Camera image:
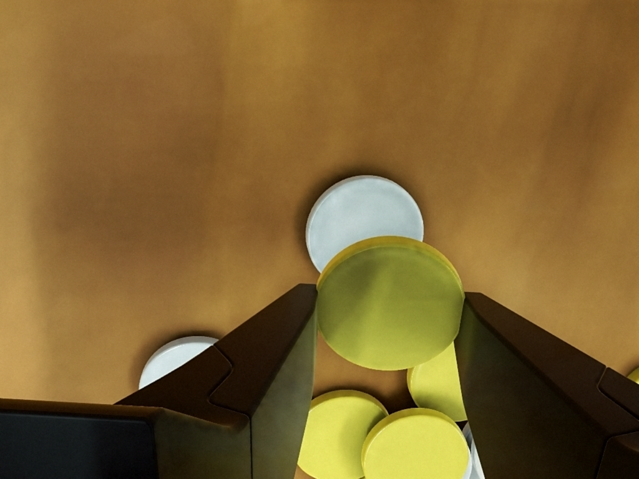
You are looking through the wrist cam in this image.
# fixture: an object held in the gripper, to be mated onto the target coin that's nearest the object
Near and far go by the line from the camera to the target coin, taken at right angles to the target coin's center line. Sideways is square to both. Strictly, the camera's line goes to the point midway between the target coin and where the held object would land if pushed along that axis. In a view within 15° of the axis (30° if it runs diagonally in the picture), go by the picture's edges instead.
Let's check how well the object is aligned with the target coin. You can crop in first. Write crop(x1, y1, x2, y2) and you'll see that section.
crop(230, 180, 520, 470)
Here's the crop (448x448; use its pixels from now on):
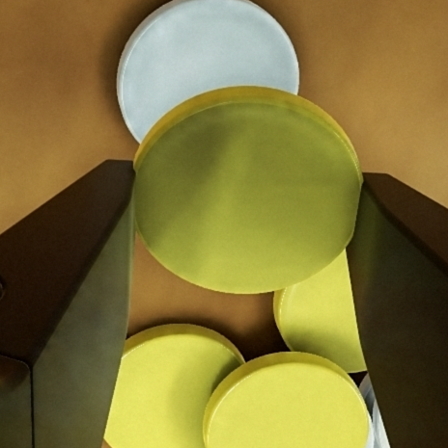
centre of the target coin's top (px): (210, 87)
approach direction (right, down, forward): [-0.12, -0.33, 0.94]
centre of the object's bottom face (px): (244, 186)
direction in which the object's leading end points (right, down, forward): [0.06, -0.44, 0.90]
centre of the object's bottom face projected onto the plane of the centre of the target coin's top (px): (201, 109)

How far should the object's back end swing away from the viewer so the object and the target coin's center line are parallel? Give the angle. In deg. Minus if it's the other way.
-1
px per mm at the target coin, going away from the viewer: 6.0

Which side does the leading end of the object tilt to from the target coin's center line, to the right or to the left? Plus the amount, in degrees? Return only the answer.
right, 13°

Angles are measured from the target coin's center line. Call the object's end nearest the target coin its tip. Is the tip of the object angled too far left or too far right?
Too far right
